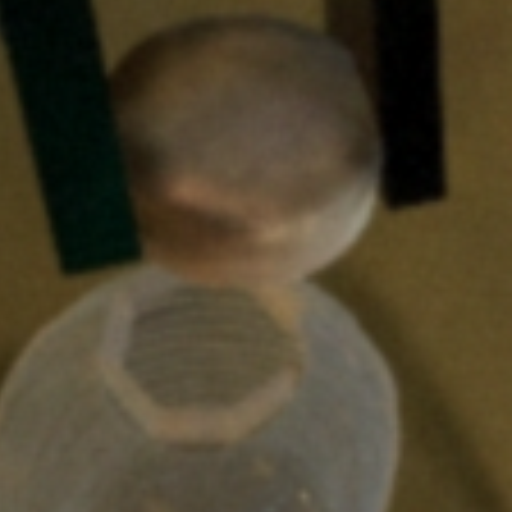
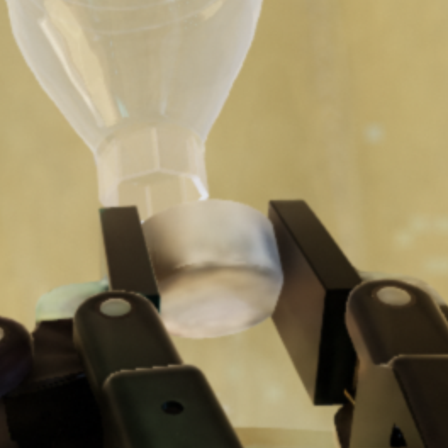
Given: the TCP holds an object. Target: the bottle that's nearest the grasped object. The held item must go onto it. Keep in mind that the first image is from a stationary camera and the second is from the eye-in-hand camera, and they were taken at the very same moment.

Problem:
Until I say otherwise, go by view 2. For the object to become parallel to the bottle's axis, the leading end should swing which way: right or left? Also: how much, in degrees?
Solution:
Right, 1°

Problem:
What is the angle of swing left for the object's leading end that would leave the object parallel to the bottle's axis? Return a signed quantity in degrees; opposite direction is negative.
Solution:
-1

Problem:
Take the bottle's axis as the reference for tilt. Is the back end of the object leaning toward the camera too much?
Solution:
Yes

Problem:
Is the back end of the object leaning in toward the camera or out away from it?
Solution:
toward

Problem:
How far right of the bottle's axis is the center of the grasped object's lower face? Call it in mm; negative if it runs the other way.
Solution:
8.4

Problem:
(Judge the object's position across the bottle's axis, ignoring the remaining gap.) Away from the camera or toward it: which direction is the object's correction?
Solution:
Away from the camera.

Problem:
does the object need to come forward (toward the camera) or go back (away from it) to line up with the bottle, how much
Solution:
back, 9.5 mm
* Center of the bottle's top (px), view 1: (206, 332)
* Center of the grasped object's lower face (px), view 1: (245, 181)
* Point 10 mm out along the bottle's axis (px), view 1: (205, 303)
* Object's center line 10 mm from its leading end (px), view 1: (245, 132)
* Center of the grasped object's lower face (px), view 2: (200, 241)
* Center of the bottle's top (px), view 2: (153, 198)
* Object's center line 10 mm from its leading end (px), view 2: (207, 285)
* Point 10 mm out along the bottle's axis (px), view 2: (157, 239)
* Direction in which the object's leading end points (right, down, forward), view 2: [-0.03, -0.81, 0.58]
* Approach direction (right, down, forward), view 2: [-0.03, -0.87, 0.49]
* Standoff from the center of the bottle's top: 16.6 mm
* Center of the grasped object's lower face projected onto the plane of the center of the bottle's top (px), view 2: (191, 169)
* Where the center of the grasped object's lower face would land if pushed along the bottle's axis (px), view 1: (243, 239)
